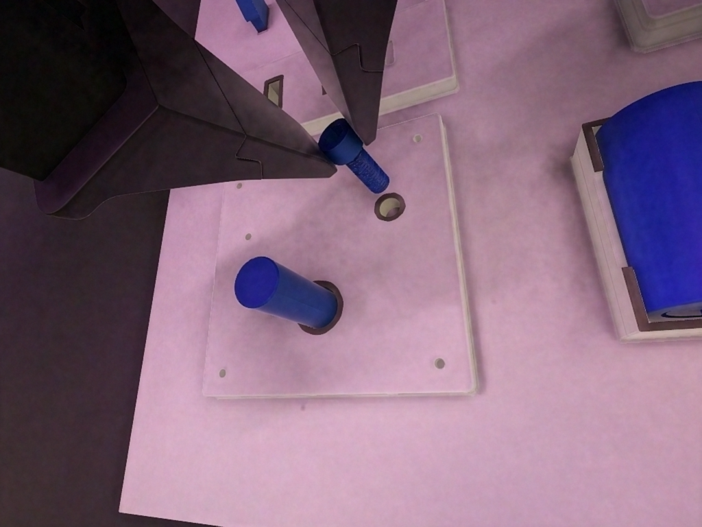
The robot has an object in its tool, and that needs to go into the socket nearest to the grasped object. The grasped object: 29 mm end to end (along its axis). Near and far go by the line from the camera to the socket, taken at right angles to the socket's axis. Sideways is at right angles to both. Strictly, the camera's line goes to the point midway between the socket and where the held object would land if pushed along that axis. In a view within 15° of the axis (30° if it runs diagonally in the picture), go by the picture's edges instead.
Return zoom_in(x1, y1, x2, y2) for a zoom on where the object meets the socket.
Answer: zoom_in(280, 120, 420, 260)
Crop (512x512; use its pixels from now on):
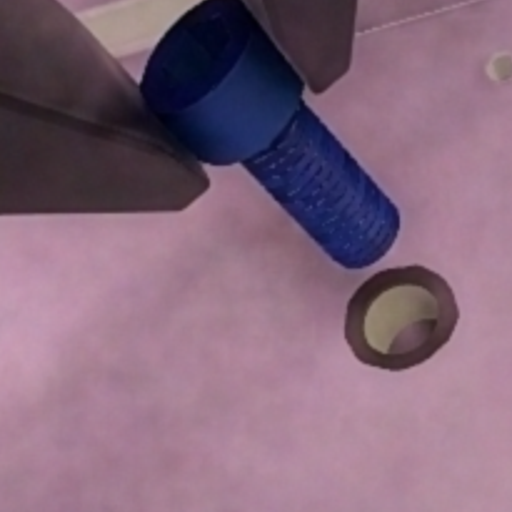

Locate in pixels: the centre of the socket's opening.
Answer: [399, 317]

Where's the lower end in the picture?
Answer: [366, 235]

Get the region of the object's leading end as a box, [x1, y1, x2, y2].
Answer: [332, 201, 401, 270]

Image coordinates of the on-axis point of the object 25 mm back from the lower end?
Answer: [216, 80]

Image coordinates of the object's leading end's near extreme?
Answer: [379, 259]

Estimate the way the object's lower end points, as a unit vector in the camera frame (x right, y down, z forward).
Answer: [0.59, 0.40, 0.70]

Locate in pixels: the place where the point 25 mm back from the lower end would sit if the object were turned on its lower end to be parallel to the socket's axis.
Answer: [277, 92]

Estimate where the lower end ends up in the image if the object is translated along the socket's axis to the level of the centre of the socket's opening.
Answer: [402, 292]

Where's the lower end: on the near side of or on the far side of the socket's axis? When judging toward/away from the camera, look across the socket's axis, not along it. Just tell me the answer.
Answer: far side

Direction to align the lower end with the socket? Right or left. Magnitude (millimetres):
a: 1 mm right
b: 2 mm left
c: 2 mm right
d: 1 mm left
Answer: b

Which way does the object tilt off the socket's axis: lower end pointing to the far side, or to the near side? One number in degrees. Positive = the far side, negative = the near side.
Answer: -15

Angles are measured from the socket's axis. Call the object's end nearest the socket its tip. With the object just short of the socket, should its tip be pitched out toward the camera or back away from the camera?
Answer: Back away from the camera

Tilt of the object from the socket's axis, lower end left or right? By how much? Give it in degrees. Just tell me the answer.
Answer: right, 9°

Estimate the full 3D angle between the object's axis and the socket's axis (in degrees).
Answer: 17°
